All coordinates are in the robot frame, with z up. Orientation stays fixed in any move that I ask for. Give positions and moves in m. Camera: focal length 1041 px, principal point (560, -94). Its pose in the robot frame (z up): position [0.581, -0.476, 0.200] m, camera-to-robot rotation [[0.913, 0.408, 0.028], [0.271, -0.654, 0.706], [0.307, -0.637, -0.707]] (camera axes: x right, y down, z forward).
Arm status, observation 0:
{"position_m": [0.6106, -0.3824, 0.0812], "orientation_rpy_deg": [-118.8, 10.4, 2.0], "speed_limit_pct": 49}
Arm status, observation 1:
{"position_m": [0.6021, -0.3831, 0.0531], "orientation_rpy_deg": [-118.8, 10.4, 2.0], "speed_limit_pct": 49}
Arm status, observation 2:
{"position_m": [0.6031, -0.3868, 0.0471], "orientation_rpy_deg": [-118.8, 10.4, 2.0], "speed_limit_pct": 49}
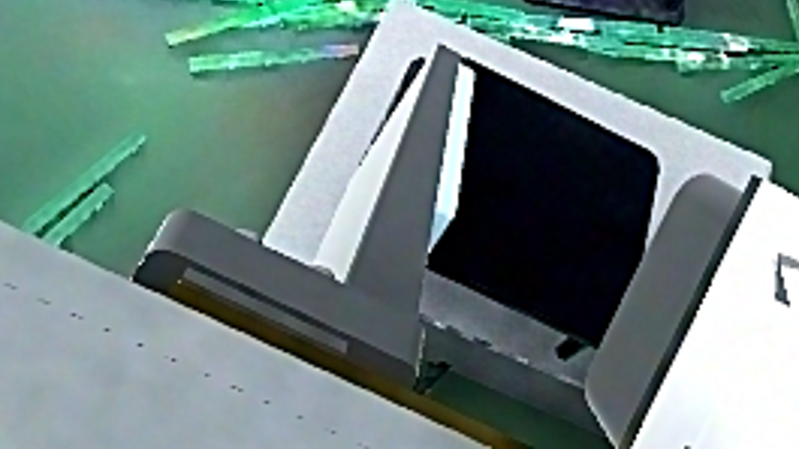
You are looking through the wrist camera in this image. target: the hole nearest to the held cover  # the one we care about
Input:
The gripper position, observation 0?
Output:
[0.6106, -0.3824, 0.0812]

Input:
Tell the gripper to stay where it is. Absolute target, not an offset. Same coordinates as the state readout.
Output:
[0.6031, -0.3868, 0.0471]

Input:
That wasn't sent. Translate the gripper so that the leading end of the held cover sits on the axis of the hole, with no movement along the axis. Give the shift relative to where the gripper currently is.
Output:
[-0.0047, 0.0157, 0.0000]
